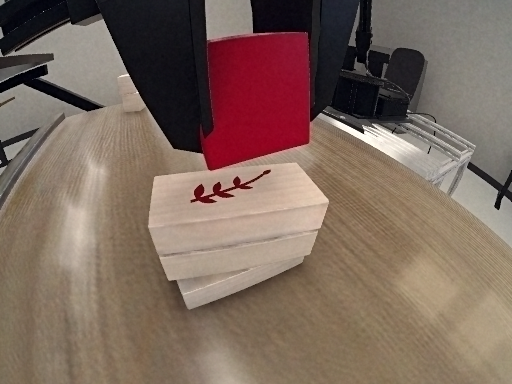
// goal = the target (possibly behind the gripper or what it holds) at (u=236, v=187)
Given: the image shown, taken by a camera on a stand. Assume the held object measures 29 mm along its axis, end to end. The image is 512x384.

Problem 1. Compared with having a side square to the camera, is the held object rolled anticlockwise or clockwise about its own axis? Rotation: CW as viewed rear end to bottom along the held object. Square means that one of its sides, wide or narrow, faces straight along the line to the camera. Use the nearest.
anticlockwise

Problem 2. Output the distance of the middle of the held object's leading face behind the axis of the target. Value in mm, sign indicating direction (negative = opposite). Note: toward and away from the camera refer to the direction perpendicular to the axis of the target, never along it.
-0.9

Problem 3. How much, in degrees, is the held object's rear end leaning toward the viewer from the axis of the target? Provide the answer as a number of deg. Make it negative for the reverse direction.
5.0

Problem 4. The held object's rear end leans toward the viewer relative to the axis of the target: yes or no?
yes

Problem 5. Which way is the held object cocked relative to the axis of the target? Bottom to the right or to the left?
right

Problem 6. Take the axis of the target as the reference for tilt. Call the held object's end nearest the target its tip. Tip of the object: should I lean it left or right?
Left.

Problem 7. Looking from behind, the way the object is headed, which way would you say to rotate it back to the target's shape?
Clockwise.

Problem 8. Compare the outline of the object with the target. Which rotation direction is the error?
Counterclockwise

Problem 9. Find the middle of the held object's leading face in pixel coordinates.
[245, 134]

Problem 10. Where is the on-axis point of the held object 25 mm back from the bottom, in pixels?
[234, 52]

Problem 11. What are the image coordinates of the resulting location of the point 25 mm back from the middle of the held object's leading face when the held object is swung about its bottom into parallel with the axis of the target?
[250, 51]

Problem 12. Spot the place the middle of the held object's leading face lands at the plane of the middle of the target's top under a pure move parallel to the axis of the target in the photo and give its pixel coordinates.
[243, 188]
